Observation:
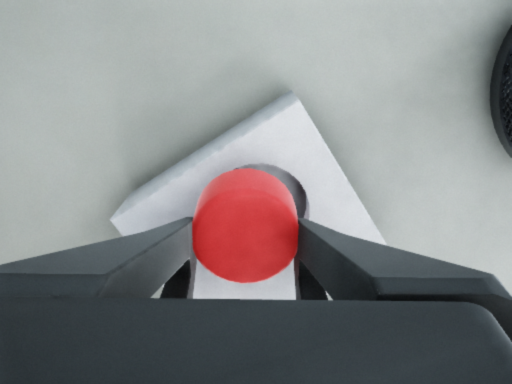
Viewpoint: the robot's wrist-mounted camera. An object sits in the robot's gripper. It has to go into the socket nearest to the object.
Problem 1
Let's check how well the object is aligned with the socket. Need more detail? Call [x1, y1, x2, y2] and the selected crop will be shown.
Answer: [130, 70, 390, 330]
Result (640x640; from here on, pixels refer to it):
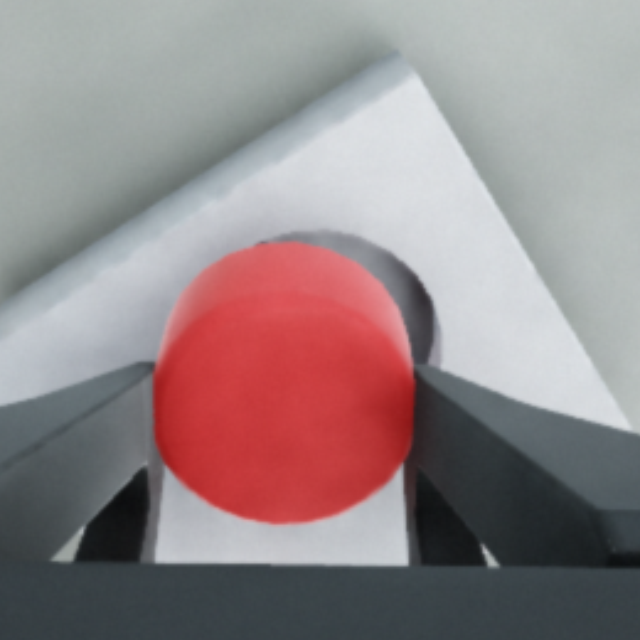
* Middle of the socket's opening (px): (316, 352)
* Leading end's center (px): (285, 357)
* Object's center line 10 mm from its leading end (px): (284, 396)
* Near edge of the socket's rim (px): (316, 229)
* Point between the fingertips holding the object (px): (284, 413)
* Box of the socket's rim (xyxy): [189, 229, 442, 467]
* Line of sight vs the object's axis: 26.6 degrees
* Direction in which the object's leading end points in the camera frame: [0.00, -0.40, 0.91]
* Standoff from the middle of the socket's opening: 11 mm
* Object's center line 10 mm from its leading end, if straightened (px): (284, 387)
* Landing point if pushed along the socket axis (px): (286, 327)
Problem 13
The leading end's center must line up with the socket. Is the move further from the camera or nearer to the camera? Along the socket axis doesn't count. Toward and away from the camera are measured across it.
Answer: Further
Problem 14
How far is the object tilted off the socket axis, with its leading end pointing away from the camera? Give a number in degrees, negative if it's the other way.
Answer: -6.2
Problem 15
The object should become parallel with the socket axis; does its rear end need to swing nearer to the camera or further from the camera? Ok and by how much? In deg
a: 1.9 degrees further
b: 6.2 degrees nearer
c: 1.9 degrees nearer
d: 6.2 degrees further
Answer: b
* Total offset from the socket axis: 5 mm
